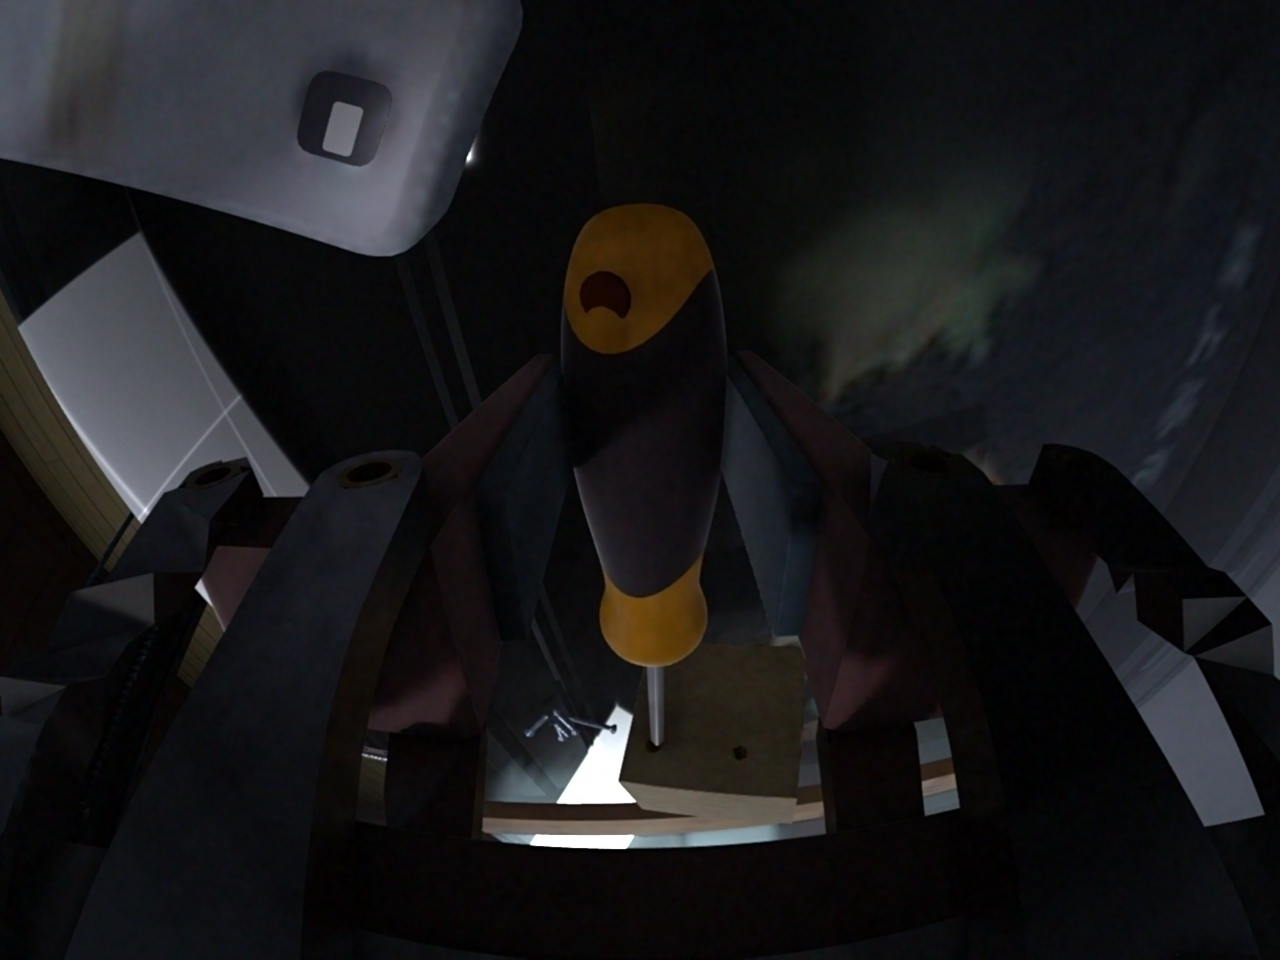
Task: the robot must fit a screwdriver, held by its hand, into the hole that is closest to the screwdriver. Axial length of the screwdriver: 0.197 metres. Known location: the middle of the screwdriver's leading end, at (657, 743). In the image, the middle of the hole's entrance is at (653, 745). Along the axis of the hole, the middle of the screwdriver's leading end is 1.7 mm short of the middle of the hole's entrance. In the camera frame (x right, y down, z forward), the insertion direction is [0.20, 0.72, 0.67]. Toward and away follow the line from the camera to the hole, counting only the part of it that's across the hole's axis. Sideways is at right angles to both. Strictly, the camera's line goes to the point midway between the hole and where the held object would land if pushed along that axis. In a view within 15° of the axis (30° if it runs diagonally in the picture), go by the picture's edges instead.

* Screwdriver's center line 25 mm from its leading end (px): (657, 719)
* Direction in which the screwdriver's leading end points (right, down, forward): [0.03, 0.75, 0.66]
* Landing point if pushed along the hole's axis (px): (658, 745)
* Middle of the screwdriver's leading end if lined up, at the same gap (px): (652, 743)
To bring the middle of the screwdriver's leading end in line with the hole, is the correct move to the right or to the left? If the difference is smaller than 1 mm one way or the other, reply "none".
Left
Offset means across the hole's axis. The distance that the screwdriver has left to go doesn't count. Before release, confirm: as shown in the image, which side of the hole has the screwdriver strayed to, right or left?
Right
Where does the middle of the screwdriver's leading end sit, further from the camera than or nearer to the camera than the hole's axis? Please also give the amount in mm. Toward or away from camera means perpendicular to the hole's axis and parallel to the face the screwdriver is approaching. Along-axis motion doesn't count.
0.9 mm nearer
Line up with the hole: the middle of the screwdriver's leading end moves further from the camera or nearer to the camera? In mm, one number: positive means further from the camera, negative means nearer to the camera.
0.9
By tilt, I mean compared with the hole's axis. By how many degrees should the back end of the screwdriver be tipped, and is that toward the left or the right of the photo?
9.3°, toward the left.
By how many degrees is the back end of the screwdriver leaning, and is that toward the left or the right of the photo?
9.3°, toward the right.
